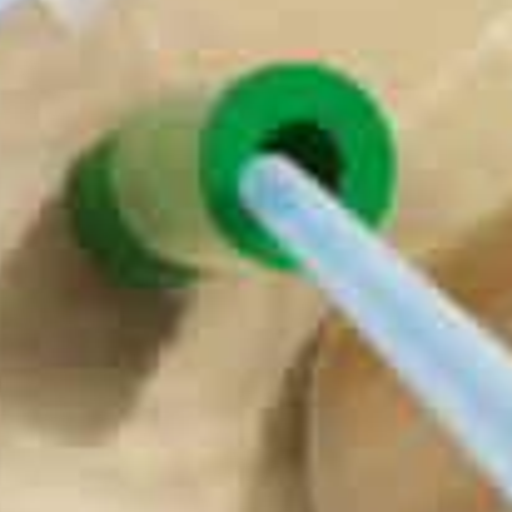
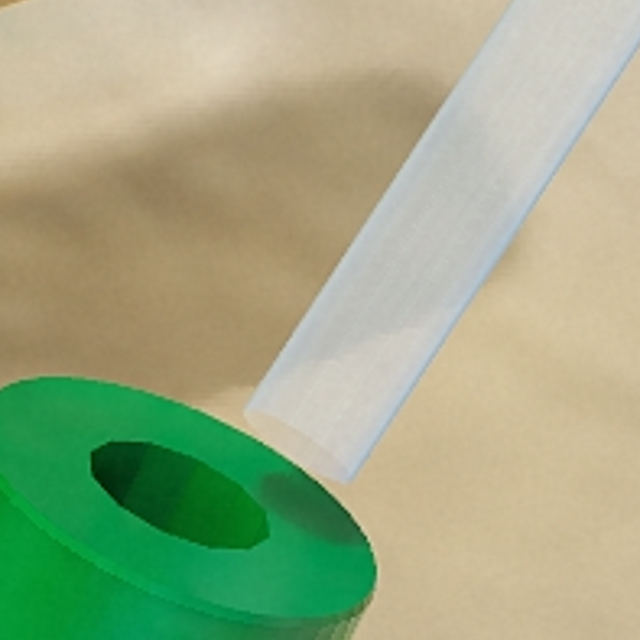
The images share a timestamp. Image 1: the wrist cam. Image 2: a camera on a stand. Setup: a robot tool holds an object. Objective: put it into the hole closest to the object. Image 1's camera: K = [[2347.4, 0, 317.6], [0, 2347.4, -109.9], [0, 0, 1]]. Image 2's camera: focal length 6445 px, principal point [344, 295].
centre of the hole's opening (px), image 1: [299, 166]
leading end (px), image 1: [269, 185]
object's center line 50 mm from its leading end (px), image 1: [343, 258]
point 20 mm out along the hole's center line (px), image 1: [353, 162]
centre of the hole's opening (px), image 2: [179, 494]
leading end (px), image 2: [297, 446]
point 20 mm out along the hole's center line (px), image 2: [309, 214]
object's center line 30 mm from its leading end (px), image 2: [567, 35]
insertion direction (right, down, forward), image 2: [-0.39, 0.84, 0.37]
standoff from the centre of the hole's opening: 5 mm
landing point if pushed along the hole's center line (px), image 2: [266, 511]
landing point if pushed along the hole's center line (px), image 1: [257, 186]

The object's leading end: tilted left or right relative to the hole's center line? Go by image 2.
left

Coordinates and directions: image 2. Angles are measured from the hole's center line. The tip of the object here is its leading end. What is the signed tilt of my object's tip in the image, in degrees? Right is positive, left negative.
-8°

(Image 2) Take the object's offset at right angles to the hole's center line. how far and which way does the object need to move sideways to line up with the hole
5 mm left

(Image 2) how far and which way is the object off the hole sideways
5 mm right

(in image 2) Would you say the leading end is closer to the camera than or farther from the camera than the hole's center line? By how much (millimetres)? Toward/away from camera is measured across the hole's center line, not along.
farther, 3 mm

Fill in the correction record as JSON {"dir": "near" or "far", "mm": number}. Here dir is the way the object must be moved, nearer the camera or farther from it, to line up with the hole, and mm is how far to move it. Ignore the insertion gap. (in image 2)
{"dir": "near", "mm": 3}

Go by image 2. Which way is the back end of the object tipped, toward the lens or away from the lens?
Away from the lens

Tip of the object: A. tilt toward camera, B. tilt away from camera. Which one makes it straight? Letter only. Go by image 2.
B

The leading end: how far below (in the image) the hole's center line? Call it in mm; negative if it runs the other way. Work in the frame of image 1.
+2

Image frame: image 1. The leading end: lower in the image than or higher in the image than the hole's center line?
lower
